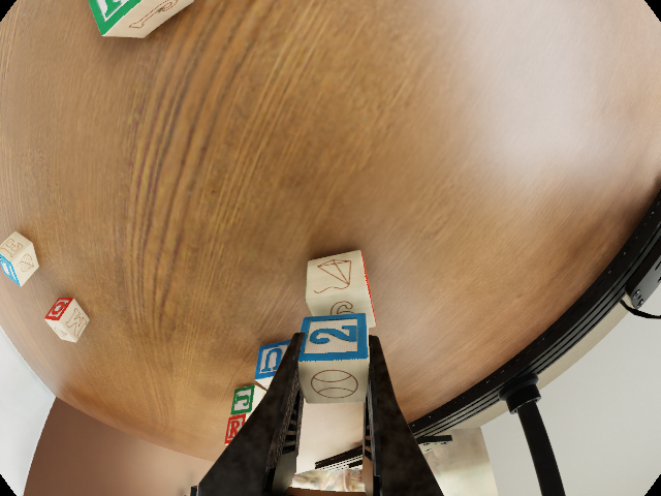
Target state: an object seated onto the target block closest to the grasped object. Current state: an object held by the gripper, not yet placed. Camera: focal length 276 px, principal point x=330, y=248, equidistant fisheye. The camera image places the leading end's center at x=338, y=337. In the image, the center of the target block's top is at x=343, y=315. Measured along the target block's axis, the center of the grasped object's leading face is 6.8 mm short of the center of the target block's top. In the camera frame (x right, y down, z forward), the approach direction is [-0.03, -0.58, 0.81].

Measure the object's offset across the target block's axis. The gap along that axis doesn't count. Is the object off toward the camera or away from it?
away
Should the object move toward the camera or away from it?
toward
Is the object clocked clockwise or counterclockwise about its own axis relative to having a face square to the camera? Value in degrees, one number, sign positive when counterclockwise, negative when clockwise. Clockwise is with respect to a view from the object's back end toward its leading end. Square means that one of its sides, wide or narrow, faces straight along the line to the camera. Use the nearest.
11
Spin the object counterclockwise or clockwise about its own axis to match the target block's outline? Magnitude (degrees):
6 degrees counterclockwise
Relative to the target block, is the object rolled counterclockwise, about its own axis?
no
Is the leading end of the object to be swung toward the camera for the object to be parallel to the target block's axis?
yes
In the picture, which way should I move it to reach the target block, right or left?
right
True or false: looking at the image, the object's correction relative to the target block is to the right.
True
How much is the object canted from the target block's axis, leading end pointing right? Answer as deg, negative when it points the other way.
5
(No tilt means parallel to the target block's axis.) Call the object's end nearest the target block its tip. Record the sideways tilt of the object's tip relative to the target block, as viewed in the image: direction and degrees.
Right, 5°
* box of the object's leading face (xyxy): [302, 310, 370, 359]
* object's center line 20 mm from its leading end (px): x=335, y=367
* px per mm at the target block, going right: 2.1
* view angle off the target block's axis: 50 degrees
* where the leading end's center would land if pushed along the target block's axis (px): x=337, y=326
